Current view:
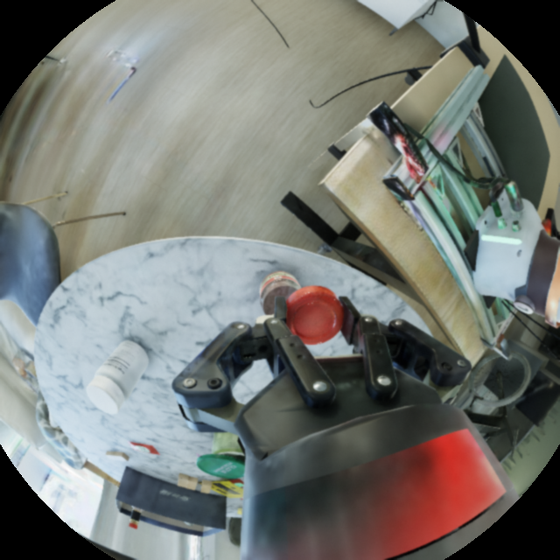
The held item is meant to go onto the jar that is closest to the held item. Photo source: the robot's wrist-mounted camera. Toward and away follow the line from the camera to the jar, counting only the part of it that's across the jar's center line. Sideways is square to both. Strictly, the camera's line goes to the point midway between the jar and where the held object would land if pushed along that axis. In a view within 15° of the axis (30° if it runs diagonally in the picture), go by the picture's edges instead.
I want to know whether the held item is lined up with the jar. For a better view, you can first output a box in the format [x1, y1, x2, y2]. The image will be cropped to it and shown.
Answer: [240, 250, 370, 380]
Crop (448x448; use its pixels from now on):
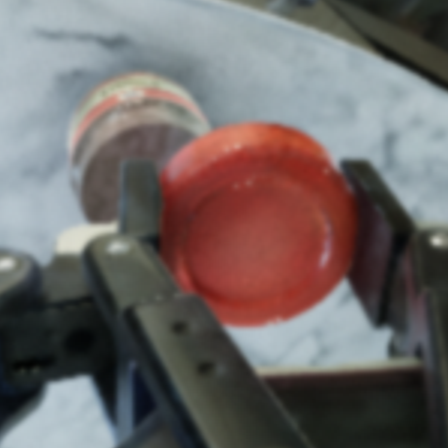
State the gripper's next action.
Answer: Swing the held item's tail end 8° right and 3° towards the camera, pivoting on its leading end. Shift the held item 0.0195 m left and 0.0060 m away from the camera. Then guide it straight on.
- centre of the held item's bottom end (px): (249, 214)
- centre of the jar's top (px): (152, 192)
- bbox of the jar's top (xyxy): [80, 123, 223, 256]
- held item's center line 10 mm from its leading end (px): (255, 239)
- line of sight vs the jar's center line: 24°
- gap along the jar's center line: 0.0447 m
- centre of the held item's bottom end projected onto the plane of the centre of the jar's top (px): (210, 145)
